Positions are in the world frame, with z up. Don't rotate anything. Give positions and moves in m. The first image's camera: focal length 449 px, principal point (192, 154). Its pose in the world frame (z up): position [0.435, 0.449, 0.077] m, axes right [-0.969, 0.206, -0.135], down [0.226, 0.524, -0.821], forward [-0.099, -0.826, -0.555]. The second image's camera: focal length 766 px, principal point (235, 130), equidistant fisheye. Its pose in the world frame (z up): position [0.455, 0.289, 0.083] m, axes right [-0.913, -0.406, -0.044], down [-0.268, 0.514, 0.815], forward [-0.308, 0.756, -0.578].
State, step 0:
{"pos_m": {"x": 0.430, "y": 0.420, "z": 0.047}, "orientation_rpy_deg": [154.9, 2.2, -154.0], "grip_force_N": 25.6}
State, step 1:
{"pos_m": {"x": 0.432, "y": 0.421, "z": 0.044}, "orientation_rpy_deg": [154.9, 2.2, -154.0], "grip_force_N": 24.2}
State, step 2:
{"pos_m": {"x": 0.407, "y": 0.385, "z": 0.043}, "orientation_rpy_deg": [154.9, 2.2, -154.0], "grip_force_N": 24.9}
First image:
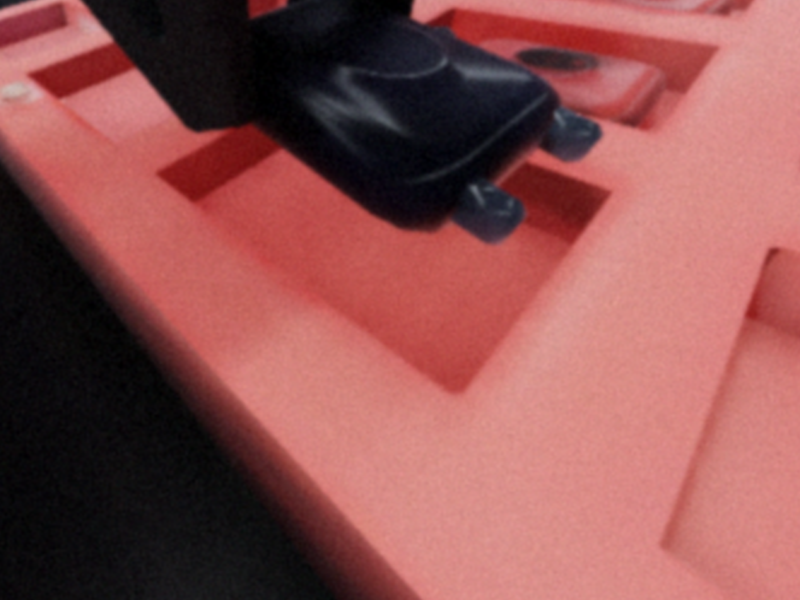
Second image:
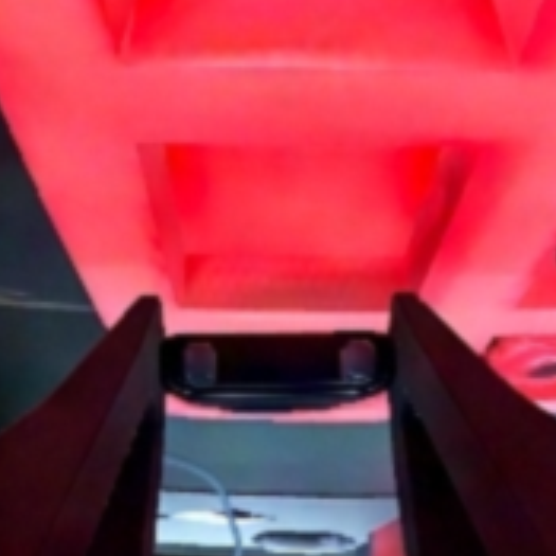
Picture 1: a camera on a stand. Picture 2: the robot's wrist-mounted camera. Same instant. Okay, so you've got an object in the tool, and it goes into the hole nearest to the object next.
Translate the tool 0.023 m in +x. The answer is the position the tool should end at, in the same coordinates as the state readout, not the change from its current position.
{"x": 0.430, "y": 0.385, "z": 0.043}

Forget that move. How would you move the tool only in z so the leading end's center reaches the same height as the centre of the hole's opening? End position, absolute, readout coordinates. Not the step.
{"x": 0.407, "y": 0.385, "z": 0.025}

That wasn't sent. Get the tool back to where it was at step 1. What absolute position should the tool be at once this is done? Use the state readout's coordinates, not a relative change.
{"x": 0.432, "y": 0.421, "z": 0.044}

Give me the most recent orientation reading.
[154.9, 2.2, -154.0]
